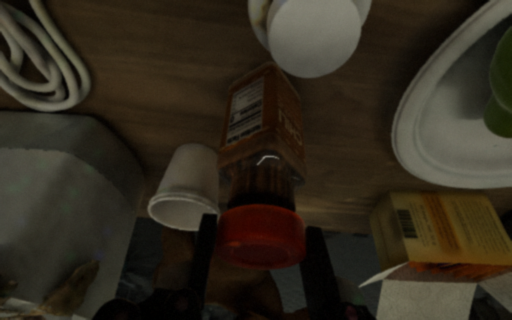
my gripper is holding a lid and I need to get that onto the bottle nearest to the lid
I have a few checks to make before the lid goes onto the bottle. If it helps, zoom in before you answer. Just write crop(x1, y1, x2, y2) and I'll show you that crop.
crop(190, 180, 330, 320)
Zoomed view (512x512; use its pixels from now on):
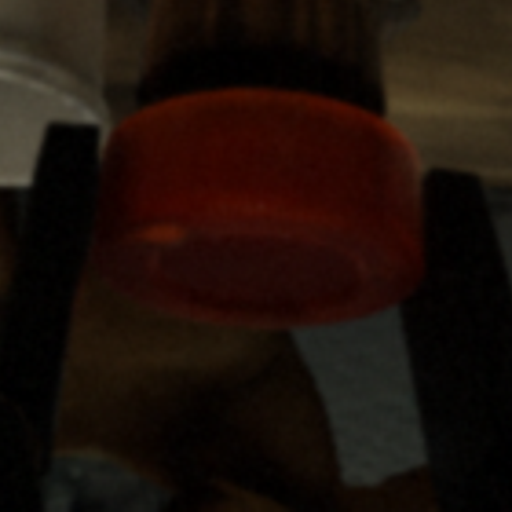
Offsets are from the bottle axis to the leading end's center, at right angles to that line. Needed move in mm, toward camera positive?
-1.7 mm
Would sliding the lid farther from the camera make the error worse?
No
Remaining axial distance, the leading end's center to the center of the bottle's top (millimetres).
10.3 mm
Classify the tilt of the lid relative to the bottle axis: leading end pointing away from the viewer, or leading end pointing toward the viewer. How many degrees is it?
0°
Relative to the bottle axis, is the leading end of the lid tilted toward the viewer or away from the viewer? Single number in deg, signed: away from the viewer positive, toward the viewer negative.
0
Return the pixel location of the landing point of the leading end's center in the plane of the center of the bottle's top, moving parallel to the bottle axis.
(262, 102)
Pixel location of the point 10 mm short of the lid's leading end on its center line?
(258, 237)
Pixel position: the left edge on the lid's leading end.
(101, 162)
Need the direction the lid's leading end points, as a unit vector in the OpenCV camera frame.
[0.04, -0.77, 0.63]
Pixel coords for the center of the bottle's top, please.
(260, 108)
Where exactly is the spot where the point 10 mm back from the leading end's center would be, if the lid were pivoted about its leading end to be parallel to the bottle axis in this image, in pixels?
(258, 237)
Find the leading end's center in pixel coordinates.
(260, 168)
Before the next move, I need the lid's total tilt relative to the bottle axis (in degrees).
0°
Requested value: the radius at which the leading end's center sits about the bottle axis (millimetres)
1.8 mm
